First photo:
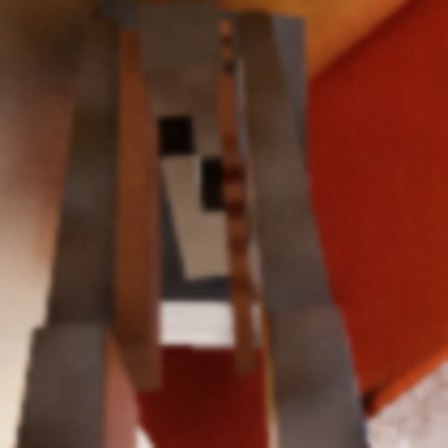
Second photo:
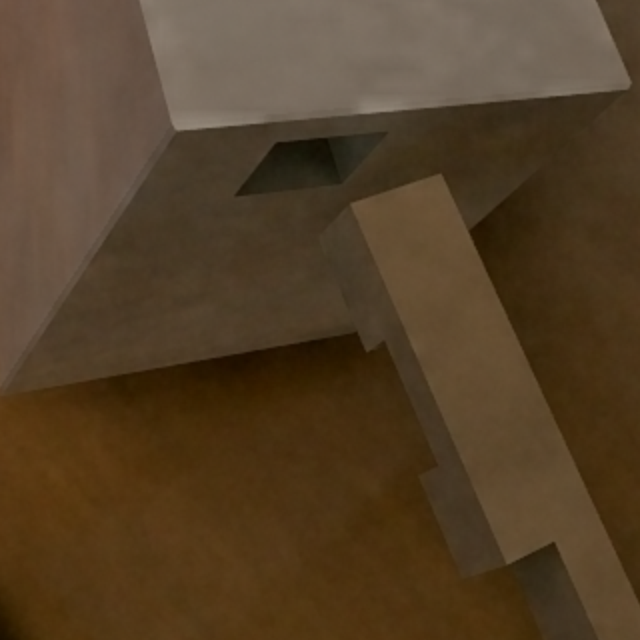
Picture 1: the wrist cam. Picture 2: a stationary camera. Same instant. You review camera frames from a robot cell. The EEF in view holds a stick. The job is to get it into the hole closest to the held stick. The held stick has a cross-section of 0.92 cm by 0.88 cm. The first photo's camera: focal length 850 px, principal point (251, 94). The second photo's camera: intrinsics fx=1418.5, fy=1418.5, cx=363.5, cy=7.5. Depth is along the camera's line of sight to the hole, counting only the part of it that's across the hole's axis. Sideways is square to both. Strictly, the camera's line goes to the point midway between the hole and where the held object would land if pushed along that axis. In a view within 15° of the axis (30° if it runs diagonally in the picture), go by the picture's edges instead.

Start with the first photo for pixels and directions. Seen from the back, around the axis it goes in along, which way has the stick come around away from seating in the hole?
Counterclockwise

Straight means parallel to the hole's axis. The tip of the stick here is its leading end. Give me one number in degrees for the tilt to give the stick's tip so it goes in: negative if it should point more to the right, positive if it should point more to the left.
+9°

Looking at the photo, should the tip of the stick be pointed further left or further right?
It should be pointed further left.

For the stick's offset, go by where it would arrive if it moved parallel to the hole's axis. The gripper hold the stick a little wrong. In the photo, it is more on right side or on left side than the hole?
Left side

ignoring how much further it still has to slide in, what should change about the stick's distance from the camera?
make it farther
